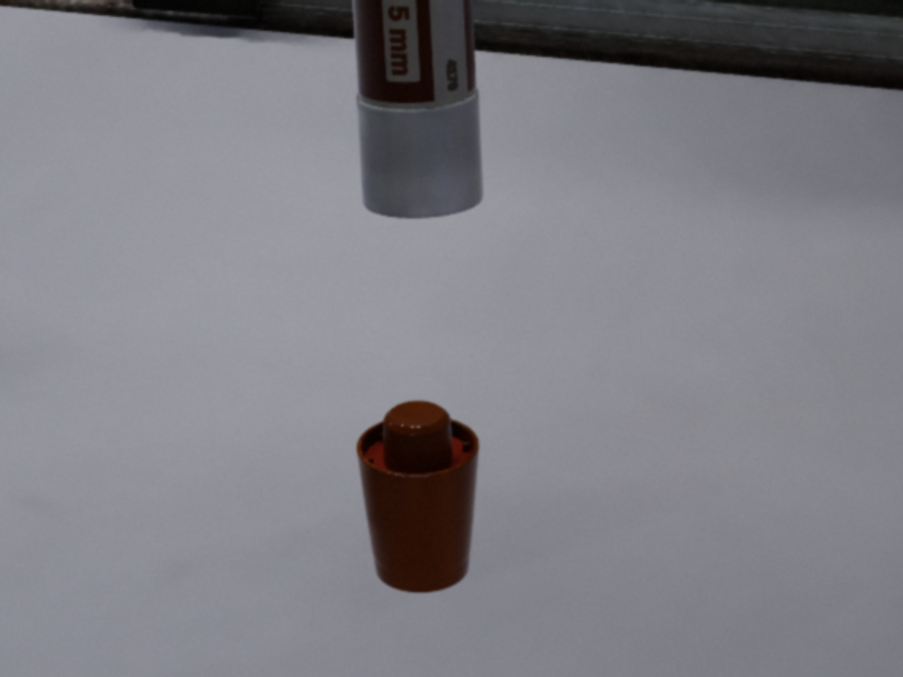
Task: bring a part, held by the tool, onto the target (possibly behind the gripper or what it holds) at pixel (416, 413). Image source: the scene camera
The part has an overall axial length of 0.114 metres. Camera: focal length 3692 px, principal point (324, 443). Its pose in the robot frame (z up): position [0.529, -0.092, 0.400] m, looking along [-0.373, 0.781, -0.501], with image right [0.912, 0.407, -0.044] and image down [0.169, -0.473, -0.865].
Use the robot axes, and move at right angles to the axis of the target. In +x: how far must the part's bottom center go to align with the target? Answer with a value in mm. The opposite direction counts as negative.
-1.9
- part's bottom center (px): (423, 200)
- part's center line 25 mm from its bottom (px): (414, 36)
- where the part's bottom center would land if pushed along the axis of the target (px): (430, 412)
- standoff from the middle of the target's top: 36.1 mm
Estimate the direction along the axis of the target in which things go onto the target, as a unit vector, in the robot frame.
[0.00, 0.00, -1.00]
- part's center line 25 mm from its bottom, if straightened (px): (417, 45)
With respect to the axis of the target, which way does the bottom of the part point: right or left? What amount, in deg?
right, 1°
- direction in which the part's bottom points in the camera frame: [0.06, 0.93, 0.36]
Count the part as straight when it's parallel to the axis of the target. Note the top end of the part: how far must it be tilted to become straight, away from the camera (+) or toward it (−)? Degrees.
-9°
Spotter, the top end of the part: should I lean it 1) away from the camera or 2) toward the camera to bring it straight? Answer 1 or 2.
2
